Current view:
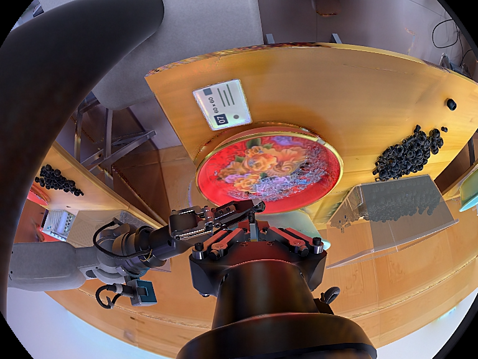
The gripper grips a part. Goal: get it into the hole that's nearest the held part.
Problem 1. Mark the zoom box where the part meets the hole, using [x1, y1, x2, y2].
[210, 150, 310, 250]
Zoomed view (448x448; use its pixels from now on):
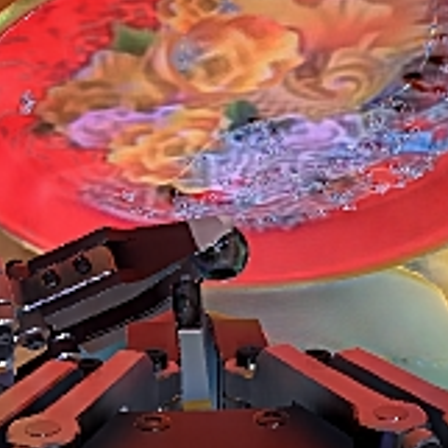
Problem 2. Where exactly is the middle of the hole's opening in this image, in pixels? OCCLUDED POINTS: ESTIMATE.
(221, 273)
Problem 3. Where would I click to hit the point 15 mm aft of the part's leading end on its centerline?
(188, 330)
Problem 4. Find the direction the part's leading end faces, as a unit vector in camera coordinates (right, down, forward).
[-0.03, -0.94, 0.33]
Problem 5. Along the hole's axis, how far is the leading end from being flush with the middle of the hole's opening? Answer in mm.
7 mm
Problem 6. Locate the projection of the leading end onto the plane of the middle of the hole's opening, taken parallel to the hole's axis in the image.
(185, 252)
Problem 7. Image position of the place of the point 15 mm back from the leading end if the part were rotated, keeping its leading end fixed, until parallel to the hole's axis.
(187, 327)
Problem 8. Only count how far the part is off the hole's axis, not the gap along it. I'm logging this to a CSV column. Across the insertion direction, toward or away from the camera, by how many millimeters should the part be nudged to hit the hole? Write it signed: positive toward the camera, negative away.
-17
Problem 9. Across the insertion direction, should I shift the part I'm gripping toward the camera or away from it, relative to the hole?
I should shift it away from the camera.
